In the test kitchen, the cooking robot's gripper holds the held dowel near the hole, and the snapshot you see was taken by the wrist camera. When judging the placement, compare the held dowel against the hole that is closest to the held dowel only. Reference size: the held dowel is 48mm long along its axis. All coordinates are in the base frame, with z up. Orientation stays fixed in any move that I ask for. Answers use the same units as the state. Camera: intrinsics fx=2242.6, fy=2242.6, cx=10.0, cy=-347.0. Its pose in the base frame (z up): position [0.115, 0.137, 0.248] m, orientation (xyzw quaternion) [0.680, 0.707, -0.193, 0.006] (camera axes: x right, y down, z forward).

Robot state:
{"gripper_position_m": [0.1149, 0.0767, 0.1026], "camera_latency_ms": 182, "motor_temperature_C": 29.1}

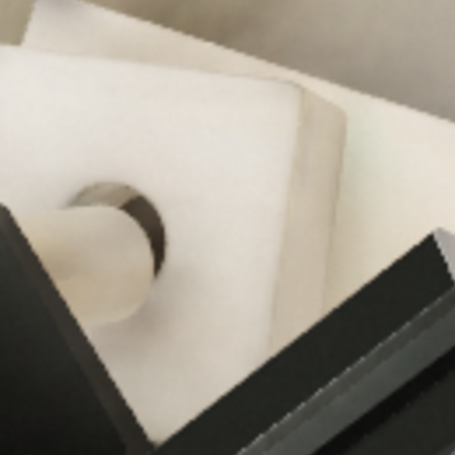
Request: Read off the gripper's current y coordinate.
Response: 0.0767
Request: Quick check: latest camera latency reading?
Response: 182 ms
